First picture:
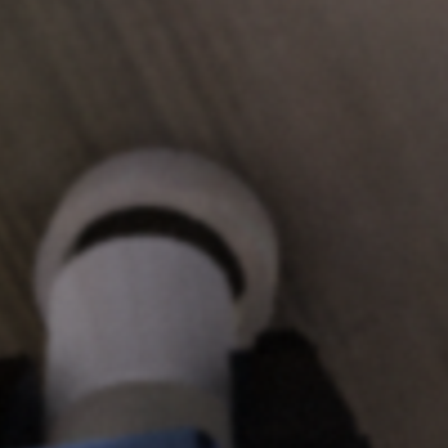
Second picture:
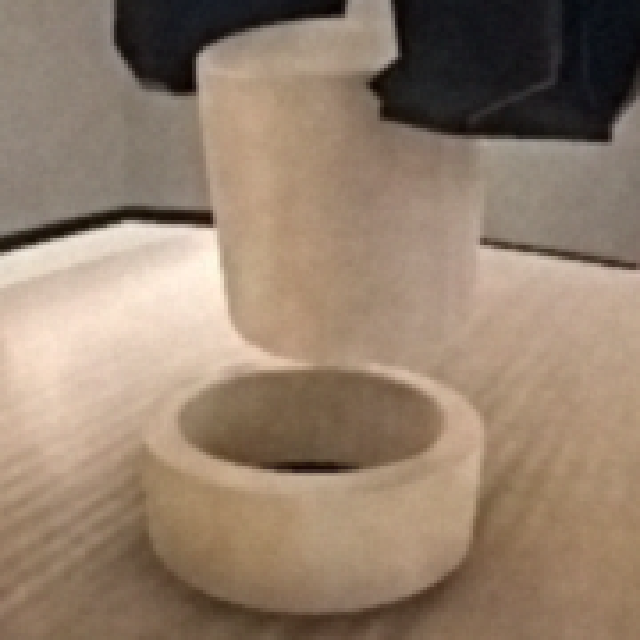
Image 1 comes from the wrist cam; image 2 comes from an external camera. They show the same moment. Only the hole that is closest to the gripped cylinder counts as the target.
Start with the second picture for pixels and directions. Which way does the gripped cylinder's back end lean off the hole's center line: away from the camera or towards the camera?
towards
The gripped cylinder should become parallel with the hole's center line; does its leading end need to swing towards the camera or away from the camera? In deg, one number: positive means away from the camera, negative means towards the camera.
-17
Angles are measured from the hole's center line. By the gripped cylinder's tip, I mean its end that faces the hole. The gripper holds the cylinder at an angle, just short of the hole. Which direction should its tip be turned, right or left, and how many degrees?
Left, 5 degrees
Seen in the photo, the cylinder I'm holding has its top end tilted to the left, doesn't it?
Yes
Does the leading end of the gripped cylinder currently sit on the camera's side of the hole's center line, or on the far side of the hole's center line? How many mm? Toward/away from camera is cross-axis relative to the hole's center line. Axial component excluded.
2.9 mm to the far side
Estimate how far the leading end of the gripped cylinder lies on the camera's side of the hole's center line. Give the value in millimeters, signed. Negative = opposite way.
-2.9
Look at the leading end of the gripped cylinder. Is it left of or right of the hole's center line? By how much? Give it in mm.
4.3 mm right
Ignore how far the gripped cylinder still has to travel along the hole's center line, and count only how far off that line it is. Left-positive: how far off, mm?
-4.3 mm
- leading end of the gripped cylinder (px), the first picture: (141, 303)
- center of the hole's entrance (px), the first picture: (152, 292)
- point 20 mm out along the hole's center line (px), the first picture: (133, 352)
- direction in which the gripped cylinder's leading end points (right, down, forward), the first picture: [-0.13, -0.63, 0.77]
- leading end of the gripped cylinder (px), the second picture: (351, 295)
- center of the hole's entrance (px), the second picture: (312, 410)
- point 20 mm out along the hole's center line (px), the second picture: (316, 243)
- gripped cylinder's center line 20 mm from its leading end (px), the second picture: (344, 132)
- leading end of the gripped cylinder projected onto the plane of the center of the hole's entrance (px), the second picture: (347, 402)
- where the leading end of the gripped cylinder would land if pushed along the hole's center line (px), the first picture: (154, 265)
